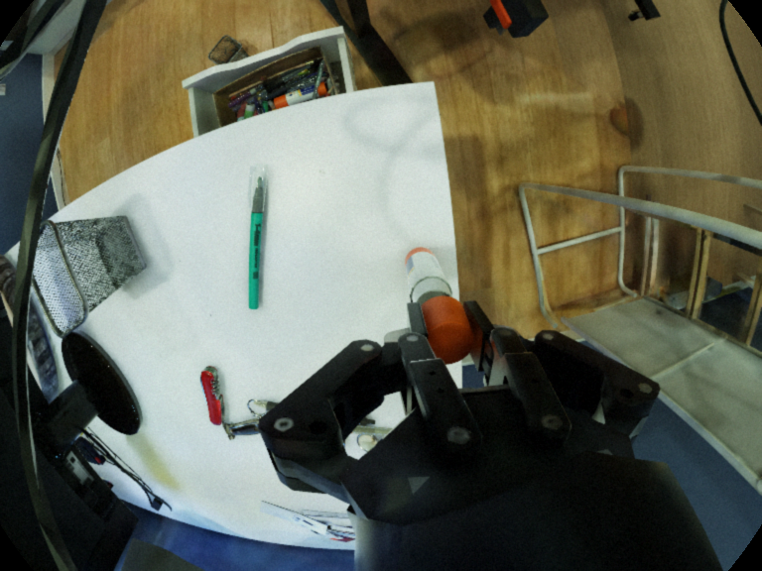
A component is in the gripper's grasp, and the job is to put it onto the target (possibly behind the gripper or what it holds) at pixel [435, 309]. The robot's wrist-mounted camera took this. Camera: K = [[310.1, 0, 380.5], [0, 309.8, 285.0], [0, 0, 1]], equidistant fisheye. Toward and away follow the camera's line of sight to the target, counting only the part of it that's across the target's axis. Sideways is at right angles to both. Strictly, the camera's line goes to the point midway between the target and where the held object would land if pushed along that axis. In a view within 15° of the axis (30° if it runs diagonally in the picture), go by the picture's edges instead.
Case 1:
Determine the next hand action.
Swing the component's tail end 8 degrees toward the camera, pivoting on its leading end. Shift the component 1.6 mm left and 2.4 mm toward the camera. Then slide it straight on.
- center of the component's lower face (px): [440, 317]
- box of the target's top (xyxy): [414, 289, 455, 327]
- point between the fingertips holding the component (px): [440, 318]
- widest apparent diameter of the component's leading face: 49 px
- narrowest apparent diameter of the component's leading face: 40 px
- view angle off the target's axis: 26 degrees
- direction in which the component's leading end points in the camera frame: [0.01, -0.47, 0.88]
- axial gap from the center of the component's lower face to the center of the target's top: 6.7 mm
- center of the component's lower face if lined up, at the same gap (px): [436, 314]
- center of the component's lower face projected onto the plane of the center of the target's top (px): [439, 311]
